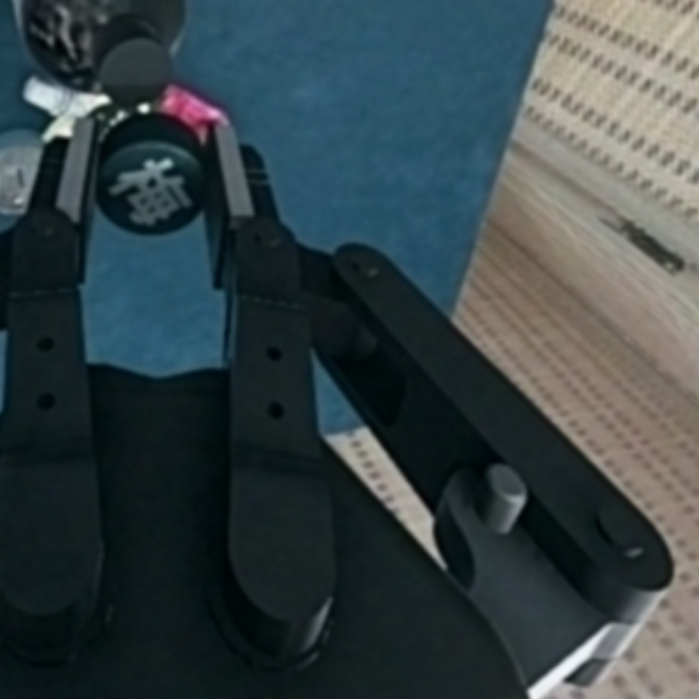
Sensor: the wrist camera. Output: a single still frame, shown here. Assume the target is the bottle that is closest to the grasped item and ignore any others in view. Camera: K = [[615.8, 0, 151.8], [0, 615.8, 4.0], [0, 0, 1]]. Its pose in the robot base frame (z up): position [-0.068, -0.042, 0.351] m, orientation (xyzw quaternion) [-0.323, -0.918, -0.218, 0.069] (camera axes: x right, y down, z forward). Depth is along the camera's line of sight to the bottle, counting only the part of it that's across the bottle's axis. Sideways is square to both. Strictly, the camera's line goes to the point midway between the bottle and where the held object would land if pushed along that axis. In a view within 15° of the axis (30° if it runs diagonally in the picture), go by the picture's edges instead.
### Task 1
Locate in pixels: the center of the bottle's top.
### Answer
x=136, y=73

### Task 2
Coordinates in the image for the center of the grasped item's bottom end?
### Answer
x=151, y=157

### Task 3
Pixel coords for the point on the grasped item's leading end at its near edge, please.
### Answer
x=130, y=113

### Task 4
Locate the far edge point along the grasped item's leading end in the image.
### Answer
x=170, y=198

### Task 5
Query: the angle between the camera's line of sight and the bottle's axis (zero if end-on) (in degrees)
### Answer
31.1°

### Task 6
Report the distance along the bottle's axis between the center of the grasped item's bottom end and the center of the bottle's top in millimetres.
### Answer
28.0 mm

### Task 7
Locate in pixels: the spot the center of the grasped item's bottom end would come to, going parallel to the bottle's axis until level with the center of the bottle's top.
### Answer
x=127, y=106

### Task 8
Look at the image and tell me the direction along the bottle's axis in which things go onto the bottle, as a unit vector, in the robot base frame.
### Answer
[0.00, 0.00, -1.00]

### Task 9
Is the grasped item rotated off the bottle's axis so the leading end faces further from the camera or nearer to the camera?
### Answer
Further

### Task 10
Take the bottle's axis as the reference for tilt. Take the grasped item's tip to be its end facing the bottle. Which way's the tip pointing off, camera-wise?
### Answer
Away from the camera.

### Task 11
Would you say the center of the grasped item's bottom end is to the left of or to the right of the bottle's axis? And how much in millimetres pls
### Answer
Left, 7.0 mm

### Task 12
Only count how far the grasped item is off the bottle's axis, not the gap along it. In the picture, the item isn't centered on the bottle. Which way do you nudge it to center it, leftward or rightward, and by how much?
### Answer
Rightward, 7.0 mm

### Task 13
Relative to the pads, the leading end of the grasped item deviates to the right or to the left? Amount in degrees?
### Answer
Left, 0.1°

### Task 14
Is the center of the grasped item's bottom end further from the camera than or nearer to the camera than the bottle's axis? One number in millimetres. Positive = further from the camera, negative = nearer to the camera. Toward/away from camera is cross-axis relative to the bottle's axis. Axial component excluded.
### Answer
+9.1

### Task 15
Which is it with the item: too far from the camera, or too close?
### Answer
Too far from the camera, 9.1 mm.

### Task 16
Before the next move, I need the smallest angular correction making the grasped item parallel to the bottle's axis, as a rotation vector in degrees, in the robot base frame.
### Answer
[-9, -12, 0]

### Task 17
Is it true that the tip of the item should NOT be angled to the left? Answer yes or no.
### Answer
no

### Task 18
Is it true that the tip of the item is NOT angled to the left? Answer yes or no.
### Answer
yes

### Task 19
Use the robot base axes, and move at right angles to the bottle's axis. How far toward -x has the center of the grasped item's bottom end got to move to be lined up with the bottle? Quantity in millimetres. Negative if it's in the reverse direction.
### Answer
+8.9
